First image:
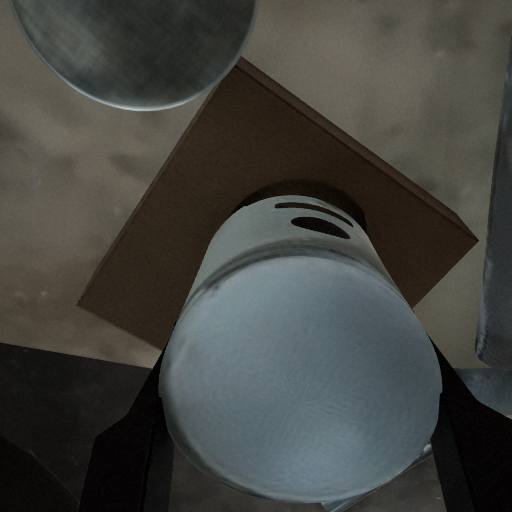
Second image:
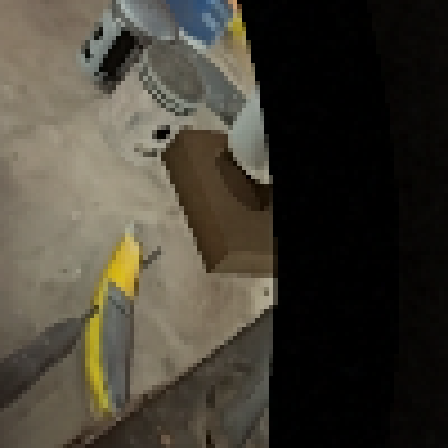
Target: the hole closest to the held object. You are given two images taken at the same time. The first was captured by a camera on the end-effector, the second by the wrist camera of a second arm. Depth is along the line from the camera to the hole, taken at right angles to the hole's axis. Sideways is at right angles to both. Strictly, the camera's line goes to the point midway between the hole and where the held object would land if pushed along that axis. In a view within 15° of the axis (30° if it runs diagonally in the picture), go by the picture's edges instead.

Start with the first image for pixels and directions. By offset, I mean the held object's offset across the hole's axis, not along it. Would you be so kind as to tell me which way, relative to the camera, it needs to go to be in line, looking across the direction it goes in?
Away from the camera
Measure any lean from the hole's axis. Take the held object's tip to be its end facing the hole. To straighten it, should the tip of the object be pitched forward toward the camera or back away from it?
The tip should be pitched forward toward the camera.
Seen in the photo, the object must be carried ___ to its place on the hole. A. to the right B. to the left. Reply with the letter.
A
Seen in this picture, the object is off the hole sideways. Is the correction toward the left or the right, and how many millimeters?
Toward the right, 3 mm
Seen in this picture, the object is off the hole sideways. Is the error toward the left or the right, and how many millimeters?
Toward the left, 3 mm
